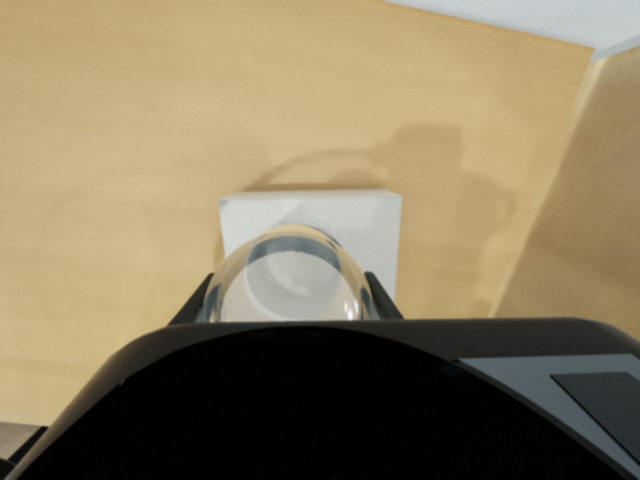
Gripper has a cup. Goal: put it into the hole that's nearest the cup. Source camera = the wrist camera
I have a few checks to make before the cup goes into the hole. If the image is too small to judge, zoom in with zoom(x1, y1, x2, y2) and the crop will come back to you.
zoom(110, 150, 440, 480)
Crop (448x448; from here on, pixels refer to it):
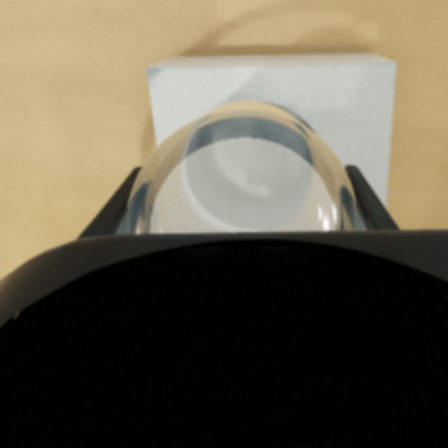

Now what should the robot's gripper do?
Tilt the cup's rear end 13.8° away from the camera, pivoting on its leading end. Move the cup 3.8 mm right and 2.9 mm away from the camera. Then slide it straight in.
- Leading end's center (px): [248, 170]
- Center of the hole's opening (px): [255, 169]
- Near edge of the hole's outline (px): [266, 102]
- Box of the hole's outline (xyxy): [185, 101, 325, 229]
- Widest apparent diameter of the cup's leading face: 140 px
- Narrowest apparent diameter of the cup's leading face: 137 px
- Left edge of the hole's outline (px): [185, 158]
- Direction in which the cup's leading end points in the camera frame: [-0.09, -0.06, 0.99]
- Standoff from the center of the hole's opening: 9.4 mm
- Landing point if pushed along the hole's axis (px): [249, 163]
